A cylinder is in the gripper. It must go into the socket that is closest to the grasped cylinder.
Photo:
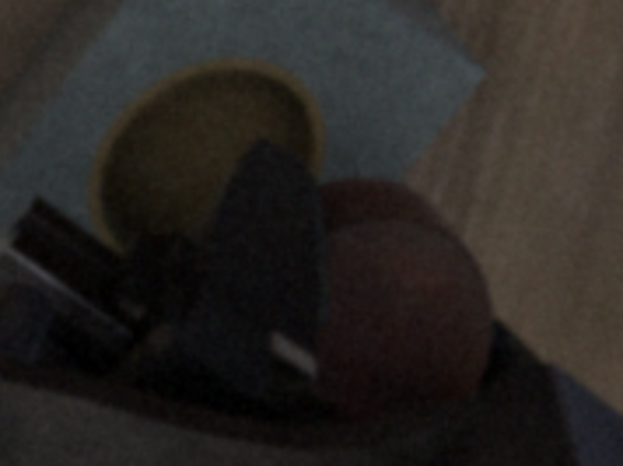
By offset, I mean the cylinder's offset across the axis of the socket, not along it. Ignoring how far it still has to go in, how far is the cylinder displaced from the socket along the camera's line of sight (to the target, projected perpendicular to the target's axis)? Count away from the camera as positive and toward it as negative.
+4.6 mm
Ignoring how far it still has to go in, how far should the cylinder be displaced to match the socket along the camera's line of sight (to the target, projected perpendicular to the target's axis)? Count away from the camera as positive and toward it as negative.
-4.6 mm
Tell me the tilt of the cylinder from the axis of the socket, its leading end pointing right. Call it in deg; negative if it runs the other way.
0
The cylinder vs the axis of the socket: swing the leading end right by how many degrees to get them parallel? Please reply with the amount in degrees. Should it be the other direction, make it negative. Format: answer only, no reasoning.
0
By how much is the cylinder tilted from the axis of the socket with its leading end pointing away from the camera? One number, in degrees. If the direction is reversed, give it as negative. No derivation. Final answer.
14
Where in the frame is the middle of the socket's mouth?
[208, 171]
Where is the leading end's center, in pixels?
[338, 302]
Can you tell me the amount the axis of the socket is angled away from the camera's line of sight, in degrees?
32°
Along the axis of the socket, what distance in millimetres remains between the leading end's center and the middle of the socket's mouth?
37.6 mm
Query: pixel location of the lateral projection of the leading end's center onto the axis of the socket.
[239, 307]
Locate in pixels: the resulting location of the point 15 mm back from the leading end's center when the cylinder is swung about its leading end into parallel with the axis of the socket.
[363, 372]
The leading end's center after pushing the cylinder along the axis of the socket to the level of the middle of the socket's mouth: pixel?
[290, 169]
